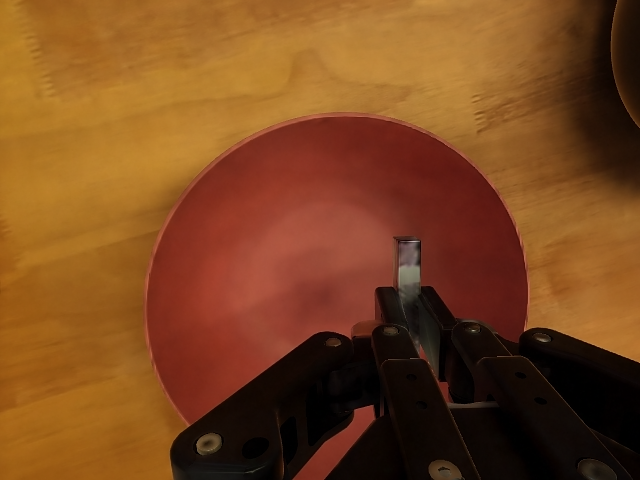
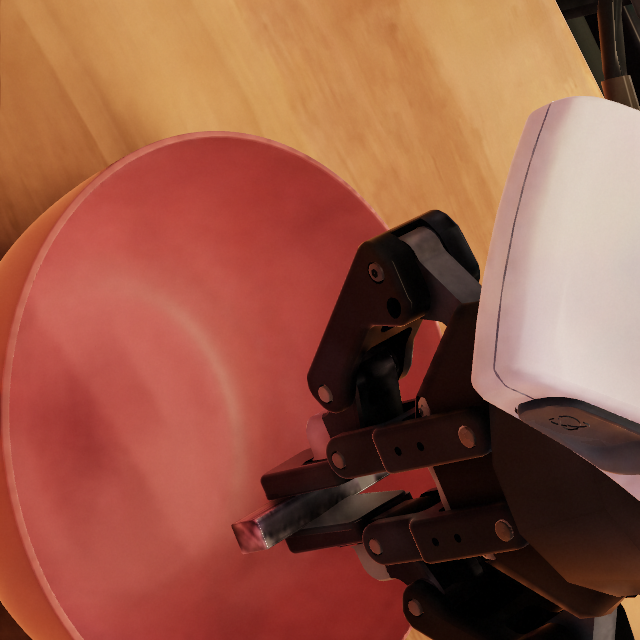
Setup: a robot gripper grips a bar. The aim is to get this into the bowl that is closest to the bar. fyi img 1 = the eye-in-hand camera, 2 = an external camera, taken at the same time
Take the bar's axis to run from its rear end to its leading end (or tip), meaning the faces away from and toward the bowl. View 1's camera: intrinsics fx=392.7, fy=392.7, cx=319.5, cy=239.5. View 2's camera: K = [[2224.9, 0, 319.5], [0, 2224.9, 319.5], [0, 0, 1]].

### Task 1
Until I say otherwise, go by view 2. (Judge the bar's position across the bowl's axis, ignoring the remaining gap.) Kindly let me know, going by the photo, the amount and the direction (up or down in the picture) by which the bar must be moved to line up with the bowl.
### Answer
Up, 21 mm
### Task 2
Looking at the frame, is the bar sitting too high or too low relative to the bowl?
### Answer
Too low
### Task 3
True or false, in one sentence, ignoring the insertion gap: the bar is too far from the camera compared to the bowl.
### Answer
True, it is too far from the camera.
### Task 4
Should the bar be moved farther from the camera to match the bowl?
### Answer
No
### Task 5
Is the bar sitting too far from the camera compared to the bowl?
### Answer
Yes
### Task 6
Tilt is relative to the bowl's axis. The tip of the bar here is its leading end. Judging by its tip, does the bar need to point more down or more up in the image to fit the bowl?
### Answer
up
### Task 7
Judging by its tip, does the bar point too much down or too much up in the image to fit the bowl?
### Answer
down
